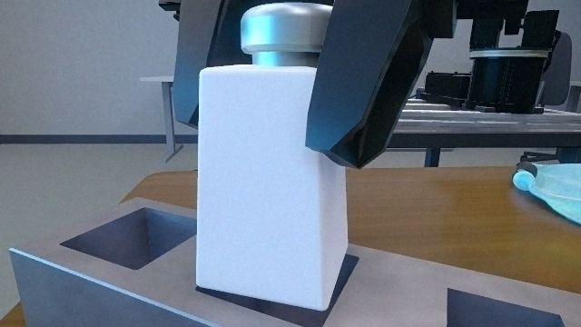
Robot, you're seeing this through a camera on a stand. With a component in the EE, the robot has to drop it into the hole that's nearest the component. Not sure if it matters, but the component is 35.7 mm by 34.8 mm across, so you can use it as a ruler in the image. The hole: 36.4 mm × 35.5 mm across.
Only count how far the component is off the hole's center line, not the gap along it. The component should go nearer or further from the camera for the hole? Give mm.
Nearer, 1.9 mm.
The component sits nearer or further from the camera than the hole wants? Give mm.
Further, 1.9 mm.
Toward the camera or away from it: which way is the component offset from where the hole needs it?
Away
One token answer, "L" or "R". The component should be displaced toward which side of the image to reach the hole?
R
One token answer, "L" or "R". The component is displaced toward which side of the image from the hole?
L
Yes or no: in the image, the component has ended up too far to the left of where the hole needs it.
Yes
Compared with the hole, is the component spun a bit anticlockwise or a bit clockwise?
anticlockwise
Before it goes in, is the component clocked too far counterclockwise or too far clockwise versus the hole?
counterclockwise
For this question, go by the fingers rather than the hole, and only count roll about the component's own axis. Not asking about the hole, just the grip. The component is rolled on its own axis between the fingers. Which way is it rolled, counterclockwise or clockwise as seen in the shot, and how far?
Counterclockwise, 13.8°
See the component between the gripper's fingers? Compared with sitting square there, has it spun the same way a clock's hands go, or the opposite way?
It has spun the opposite way to a clock's hands, by 13.8°.
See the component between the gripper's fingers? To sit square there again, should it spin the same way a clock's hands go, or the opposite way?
It should spin the same way as a clock's hands, by 13.8°.
